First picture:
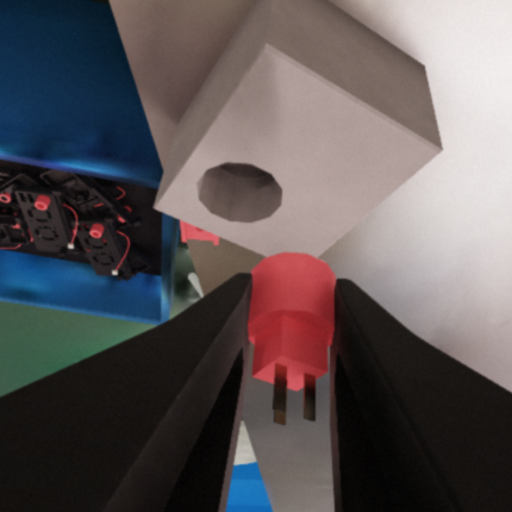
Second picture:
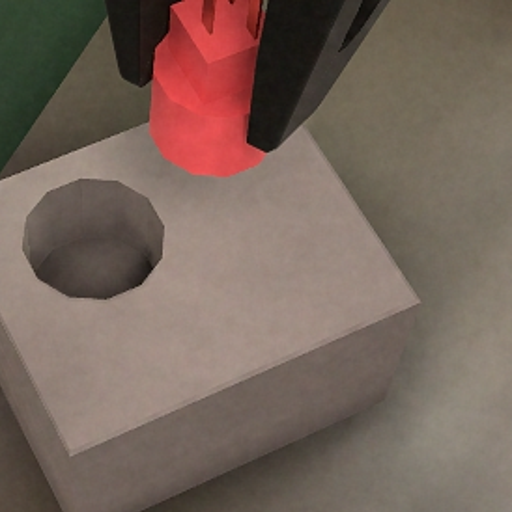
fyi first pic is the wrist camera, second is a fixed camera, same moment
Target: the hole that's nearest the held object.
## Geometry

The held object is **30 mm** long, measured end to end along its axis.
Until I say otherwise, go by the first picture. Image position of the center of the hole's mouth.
[239, 194]
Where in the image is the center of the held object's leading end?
[293, 275]
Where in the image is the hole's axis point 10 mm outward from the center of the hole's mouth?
[235, 224]
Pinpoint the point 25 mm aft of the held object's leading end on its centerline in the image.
[288, 393]
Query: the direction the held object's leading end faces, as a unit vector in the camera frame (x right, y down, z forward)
[0.03, -0.74, 0.67]
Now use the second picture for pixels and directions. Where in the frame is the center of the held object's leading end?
[212, 127]
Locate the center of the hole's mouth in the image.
[93, 237]
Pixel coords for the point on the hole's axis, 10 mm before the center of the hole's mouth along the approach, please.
[92, 201]
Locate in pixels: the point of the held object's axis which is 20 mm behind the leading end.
[224, 29]
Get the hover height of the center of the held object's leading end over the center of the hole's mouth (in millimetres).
30.0 mm
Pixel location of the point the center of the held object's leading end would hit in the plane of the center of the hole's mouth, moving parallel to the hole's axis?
[202, 244]
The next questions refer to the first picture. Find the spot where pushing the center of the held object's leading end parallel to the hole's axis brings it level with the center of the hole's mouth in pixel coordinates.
[298, 174]
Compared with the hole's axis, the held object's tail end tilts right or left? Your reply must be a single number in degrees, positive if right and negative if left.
1
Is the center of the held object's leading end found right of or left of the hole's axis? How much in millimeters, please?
right, 13.9 mm
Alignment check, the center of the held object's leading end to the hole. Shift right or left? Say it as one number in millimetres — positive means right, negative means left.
-13.9
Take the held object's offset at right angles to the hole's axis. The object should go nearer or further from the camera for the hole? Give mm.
Further, 9.1 mm.
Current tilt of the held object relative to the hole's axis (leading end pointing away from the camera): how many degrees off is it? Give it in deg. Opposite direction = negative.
1
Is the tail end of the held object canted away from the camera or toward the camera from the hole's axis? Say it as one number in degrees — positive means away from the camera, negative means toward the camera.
-1
